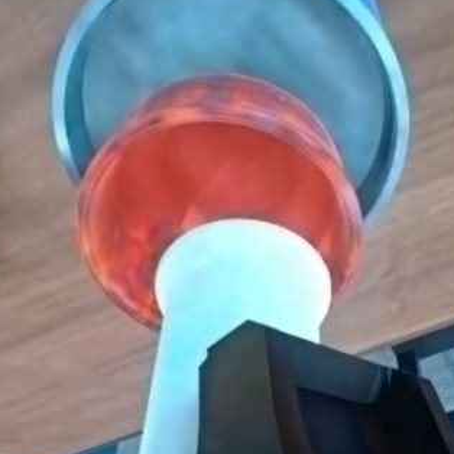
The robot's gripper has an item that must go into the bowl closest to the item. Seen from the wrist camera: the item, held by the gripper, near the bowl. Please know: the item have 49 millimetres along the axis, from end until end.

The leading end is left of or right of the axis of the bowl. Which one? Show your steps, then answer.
Leading end at (243, 289), bowl at (220, 246)
Gap along the axis ≈ 3.0 mm
Pushed straight in, it lands at (244, 278)
Its miss has a component of 27.1 px right
Scale that way ≈ 5.97 px/mm
Offset = 27.1 / 5.97 = 4.5 mm
So: Right
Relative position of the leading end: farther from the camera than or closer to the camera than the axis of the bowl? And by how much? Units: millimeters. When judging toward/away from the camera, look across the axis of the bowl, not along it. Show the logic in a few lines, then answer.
Leading end at (243, 289), bowl at (220, 246)
Gap along the axis ≈ 3.0 mm
Pushed straight in, it lands at (244, 278)
Its miss has a component of 29.2 px farther from the camera
Scale that way ≈ 4.84 px/mm
Offset = 29.2 / 4.84 = 6.0 mm
So: Farther, 6.0 mm
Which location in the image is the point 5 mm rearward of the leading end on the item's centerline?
(242, 310)
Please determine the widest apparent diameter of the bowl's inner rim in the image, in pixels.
262 px
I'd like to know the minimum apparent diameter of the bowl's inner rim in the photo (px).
216 px
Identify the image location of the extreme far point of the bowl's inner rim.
(212, 341)
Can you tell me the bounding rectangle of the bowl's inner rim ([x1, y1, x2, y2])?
[89, 122, 348, 341]
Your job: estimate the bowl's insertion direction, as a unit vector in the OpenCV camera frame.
[0.00, -0.70, 0.72]
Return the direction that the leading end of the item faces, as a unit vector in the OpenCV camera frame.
[0.00, -0.75, 0.66]
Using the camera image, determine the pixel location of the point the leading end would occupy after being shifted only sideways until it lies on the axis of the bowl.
(219, 257)
